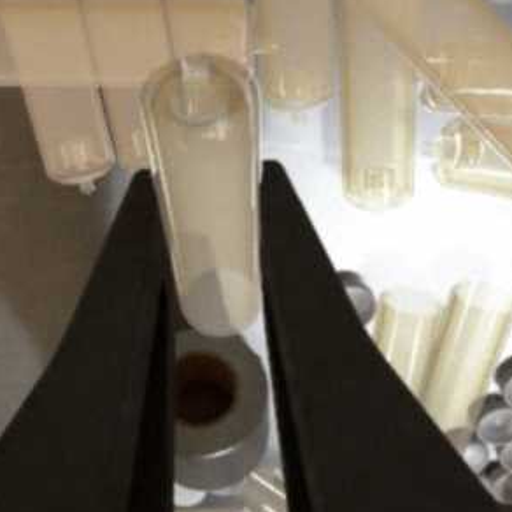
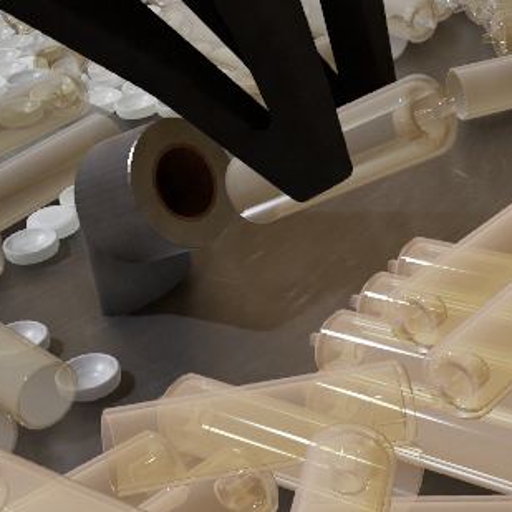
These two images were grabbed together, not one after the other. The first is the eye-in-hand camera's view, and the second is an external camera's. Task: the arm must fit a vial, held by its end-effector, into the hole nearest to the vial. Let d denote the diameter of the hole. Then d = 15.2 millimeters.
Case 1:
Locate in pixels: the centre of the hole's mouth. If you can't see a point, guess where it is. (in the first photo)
(198, 387)

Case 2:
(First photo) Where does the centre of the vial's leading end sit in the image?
(221, 299)

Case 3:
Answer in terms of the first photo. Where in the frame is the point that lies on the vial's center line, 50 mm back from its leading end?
(196, 85)

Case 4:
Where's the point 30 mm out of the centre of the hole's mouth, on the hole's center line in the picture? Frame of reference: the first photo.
(182, 309)

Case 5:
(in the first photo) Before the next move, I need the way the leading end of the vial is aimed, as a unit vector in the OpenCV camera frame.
[0.10, 0.57, 0.81]

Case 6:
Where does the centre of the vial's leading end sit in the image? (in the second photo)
(254, 188)

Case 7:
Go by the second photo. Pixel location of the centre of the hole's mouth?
(185, 182)

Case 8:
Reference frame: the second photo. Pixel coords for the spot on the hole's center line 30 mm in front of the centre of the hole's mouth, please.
(279, 151)

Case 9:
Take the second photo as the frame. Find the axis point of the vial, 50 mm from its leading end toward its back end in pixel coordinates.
(434, 111)

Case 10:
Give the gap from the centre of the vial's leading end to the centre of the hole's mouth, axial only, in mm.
26 mm

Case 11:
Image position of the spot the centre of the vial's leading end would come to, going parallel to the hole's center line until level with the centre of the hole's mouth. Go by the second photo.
(174, 212)

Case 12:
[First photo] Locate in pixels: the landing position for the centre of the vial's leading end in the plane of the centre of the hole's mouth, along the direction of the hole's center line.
(229, 367)

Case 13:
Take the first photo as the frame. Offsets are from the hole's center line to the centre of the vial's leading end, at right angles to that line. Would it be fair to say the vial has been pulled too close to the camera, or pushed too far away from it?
pushed

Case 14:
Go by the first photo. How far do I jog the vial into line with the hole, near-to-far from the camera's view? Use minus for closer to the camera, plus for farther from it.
-3 mm

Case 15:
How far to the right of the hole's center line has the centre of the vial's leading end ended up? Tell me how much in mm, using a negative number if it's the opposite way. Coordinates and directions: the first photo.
7

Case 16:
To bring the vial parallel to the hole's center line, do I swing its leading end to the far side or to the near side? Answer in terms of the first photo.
near side
